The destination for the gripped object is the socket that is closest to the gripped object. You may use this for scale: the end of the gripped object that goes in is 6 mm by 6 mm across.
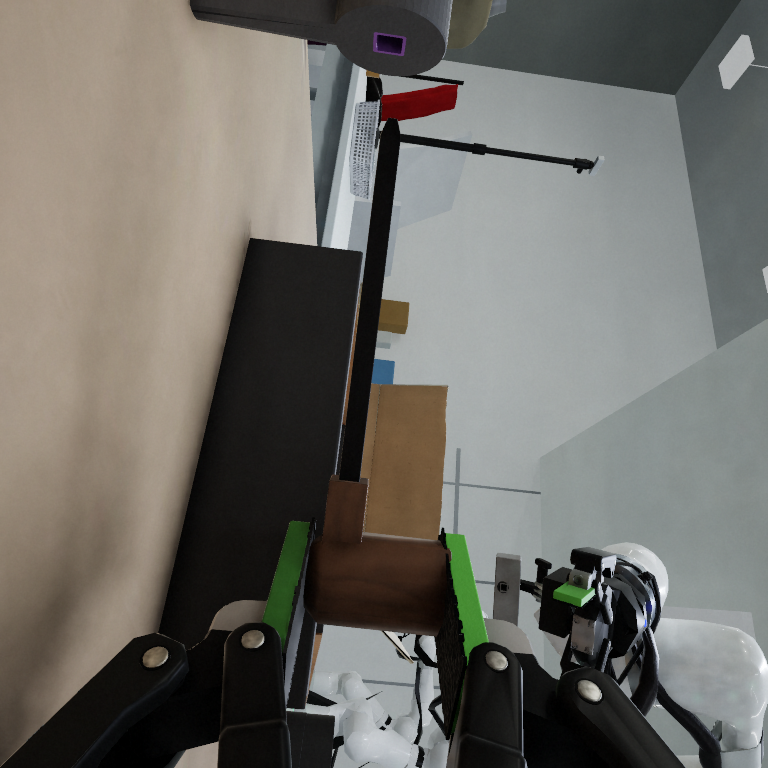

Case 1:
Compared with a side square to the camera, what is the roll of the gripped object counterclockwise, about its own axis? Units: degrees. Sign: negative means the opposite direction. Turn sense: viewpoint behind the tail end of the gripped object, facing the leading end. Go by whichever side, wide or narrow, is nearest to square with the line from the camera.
1
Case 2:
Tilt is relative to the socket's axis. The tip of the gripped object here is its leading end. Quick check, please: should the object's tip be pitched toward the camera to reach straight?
Yes
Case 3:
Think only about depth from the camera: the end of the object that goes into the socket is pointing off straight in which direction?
Away from the camera
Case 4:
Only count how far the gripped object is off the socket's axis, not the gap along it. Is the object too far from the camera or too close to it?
Too close to the camera, by 1.7 mm.
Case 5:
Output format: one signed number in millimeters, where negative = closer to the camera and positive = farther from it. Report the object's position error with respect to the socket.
-1.7
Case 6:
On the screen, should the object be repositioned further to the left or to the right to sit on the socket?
It should be repositioned further to the left.
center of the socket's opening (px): [389, 44]
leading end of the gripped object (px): [392, 120]
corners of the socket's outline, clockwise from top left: [377, 34], [403, 38], [401, 54], [376, 50]
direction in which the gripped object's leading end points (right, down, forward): [0.12, -0.99, 0.02]
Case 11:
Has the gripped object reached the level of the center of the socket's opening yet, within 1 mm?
no
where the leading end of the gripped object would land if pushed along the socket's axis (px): [401, 42]
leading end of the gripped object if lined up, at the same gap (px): [380, 121]
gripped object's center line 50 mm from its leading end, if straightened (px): [372, 290]
